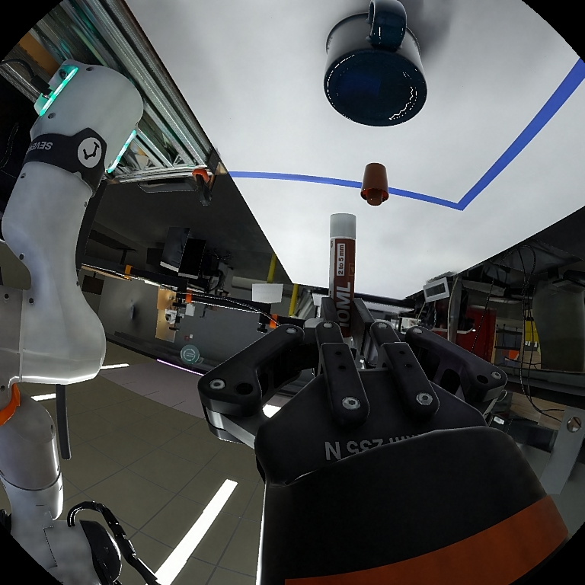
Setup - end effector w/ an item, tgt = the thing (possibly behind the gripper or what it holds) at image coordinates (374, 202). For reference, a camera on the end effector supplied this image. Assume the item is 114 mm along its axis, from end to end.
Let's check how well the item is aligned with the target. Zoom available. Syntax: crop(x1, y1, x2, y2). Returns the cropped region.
crop(280, 150, 400, 270)
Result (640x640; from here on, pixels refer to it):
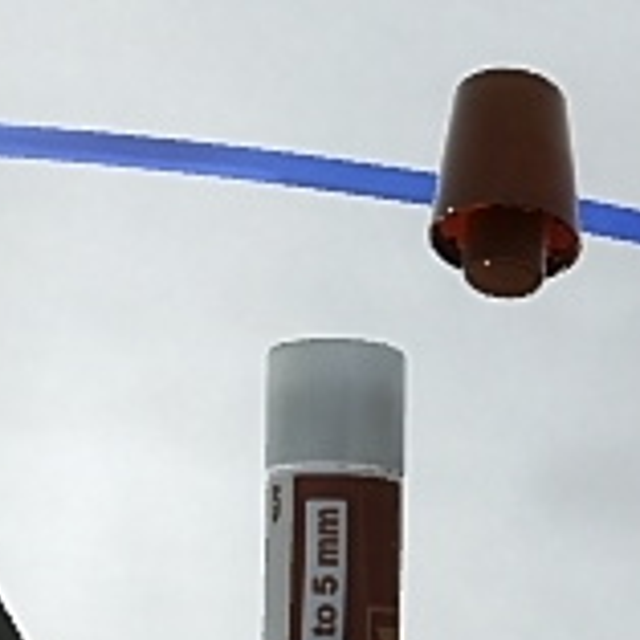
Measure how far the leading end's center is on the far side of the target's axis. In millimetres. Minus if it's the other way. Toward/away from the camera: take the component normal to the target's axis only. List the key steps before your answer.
Leading end at [336, 353], target at [502, 281]
Gap along the axis ≈ 6.8 mm
Pushed straight on, it lands at [341, 307]
Its miss has a component of 43.1 px farther from the camera
Scale that way ≈ 3.83 px/mm
Offset = 43.1 / 3.83 = 11.3 mm
Final answer: 11.3
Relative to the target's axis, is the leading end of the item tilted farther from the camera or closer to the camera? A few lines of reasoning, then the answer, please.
If it were straight, the item would be seen about 64° from end-on
It's seen about 77° from end-on
Its rear end leans 77 - 64 = 13° farther from the camera, so its leading end points closer to the camera
Final answer: closer
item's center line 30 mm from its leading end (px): [332, 586]
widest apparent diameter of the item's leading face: 139 px
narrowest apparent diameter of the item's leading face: 32 px
